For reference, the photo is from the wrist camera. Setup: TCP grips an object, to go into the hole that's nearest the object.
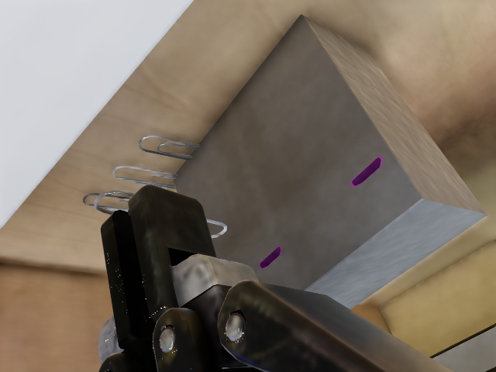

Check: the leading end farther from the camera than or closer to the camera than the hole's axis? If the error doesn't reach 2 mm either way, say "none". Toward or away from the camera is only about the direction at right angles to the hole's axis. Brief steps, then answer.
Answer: Leading end at [223, 233], hole at [270, 258]
Gap along the axis ≈ 19.1 mm
Pushed straight in, it lands at [264, 237]
Its miss has a component of 7.3 px farther from the camera
Scale that way ≈ 1.93 px/mm
Offset = 7.3 / 1.93 = 3.8 mm
Answer: Farther

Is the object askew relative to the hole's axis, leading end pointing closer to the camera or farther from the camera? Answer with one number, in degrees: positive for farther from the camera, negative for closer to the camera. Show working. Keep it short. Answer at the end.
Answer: Leading end at [223, 233]
30 mm back along its center line: [150, 214]
If it were straight, that would be at [142, 225]
The difference has a component of 6.1 px closer to the camera
At about 1.68 px/mm, that's 6.1 / 1.68 = 3.6 mm
Its back end leans asin(3.6 / 30) = 7° that way, so its leading end points farther from the camera
Answer: 7

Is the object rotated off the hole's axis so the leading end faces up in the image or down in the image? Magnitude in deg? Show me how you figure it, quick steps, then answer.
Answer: Leading end at [223, 233]
30 mm back along its center line: [150, 214]
If it were straight, that would be at [142, 225]
The difference has a component of 11.7 px up in the image
At about 3.45 px/mm, that's 11.7 / 3.45 = 3.4 mm
Its back end leans asin(3.4 / 30) = 7° that way, so its leading end points down in the image
Answer: Down, 7°
